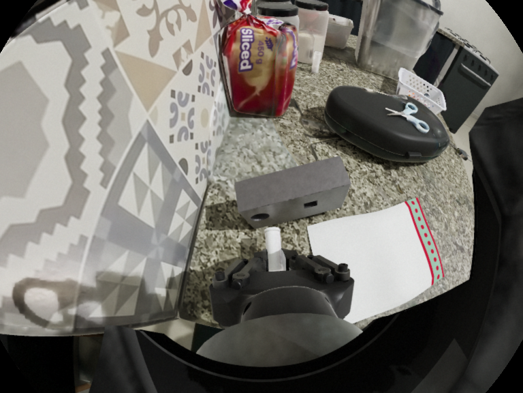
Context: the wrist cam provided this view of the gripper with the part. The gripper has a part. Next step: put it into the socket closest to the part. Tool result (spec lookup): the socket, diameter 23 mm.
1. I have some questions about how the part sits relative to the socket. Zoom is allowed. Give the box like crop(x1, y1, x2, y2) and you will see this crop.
crop(220, 180, 320, 280)
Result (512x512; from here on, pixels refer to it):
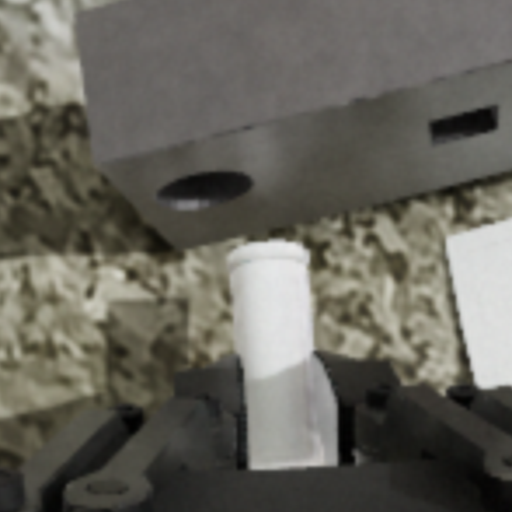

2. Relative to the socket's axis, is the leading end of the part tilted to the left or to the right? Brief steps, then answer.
Leading end at (267, 252)
30 mm back along its center line: (277, 383)
If it were straight, that would be at (292, 381)
The difference has a component of 15.6 px to the left
At about 4.57 px/mm, that's 15.6 / 4.57 = 3.4 mm
Its tail end leans asin(3.4 / 30) = 7° that way, so its leading end points to the right
Final answer: Right

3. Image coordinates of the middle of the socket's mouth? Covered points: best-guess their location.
(204, 190)

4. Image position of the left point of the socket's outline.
(154, 200)

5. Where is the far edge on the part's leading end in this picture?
(268, 264)

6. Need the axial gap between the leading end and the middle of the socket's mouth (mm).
16.4 mm

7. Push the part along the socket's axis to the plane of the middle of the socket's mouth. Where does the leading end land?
(254, 186)

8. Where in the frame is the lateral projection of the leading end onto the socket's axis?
(216, 258)

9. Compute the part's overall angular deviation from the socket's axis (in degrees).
7°
